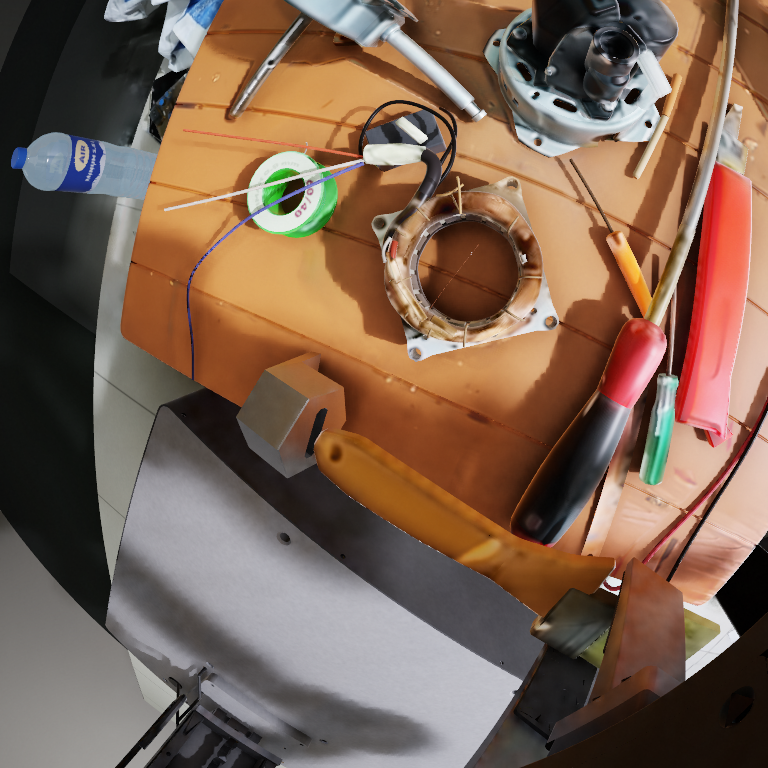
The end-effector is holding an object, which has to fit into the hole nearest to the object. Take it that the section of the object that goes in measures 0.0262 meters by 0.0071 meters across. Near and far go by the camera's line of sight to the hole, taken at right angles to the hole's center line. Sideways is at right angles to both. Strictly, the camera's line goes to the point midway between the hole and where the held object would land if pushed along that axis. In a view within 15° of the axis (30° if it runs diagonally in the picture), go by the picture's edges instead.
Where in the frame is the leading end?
[317, 439]

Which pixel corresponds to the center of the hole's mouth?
[315, 433]

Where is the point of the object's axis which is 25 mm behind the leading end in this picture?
[365, 473]

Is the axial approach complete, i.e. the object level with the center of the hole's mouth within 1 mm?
no

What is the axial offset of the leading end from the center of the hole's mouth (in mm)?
8.7

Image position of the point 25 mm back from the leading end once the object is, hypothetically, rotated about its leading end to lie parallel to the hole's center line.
[365, 472]

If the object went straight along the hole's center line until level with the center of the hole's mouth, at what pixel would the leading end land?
[302, 429]

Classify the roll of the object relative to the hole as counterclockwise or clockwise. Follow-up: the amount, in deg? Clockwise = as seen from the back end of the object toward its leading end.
1 degree counterclockwise

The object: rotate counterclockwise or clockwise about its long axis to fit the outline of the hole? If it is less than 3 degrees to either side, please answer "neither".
neither

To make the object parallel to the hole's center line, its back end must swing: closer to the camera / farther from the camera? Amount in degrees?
0 degrees

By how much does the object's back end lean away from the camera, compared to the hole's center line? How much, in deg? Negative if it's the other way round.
0

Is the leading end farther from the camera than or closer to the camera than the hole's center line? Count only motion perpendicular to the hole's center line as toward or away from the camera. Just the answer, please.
closer

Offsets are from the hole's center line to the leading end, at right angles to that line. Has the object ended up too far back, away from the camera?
No

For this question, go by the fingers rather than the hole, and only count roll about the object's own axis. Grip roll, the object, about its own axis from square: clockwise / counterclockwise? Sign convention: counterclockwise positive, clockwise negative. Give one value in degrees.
1

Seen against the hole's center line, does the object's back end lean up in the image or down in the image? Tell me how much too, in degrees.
1 degree down

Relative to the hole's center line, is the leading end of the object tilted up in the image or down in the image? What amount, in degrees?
1 degree up
